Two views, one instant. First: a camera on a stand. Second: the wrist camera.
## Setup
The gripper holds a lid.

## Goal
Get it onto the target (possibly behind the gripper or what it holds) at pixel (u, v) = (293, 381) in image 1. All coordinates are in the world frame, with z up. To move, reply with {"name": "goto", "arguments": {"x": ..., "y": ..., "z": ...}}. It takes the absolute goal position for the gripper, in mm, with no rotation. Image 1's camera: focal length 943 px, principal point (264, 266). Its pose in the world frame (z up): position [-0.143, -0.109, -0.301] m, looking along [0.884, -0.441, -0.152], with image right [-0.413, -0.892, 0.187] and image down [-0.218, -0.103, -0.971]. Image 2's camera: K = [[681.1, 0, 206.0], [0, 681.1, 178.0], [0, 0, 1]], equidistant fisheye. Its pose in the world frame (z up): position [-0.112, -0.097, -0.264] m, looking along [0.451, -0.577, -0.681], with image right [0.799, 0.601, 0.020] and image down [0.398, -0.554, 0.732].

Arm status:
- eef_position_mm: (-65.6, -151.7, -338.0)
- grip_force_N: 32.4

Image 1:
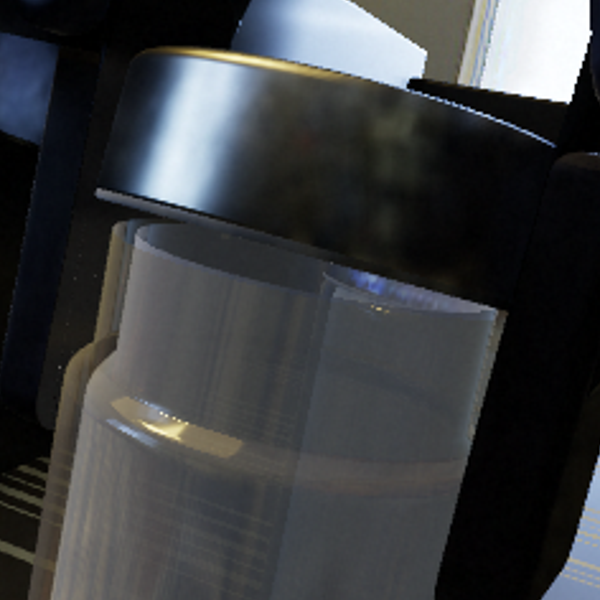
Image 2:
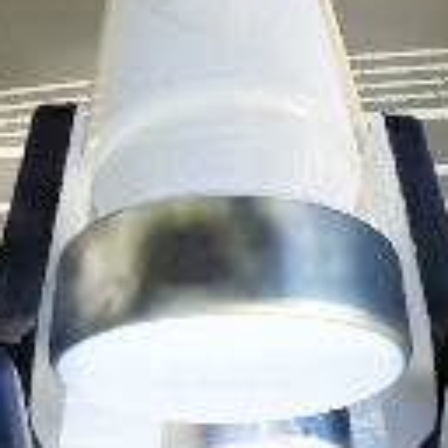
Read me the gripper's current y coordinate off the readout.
-151.7

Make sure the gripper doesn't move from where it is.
{"name": "goto", "arguments": {"x": -65.6, "y": -151.7, "z": -338.0}}

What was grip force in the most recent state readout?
32.4 N
